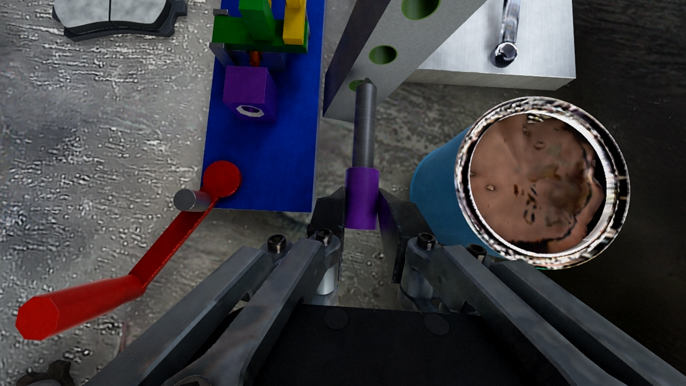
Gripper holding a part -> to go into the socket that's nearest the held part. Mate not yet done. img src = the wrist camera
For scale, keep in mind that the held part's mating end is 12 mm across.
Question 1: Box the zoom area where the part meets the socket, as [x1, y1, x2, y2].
[300, 10, 440, 150]
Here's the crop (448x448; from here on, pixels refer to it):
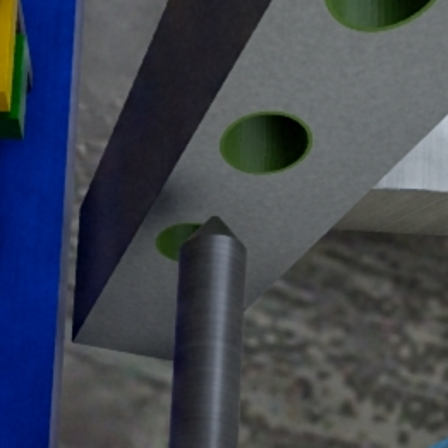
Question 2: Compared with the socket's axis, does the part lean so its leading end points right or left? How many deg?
0°
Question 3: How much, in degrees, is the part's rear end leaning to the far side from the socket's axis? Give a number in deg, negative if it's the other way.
+1
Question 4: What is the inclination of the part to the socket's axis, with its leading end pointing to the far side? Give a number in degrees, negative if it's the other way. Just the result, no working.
-1
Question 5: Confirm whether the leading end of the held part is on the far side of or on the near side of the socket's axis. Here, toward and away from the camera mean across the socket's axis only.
Far side
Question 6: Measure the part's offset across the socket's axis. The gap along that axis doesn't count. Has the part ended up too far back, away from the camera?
Yes
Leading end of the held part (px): (214,218)
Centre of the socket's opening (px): (265,144)
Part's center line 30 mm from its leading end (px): (206,382)
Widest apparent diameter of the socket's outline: 85 px
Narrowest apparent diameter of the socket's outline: 57 px
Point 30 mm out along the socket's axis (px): (259,309)
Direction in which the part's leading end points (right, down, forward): [0.06, -0.99, 0.09]
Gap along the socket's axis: 11 mm
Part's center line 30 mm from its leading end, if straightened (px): (207,381)
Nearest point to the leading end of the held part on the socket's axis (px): (263,205)
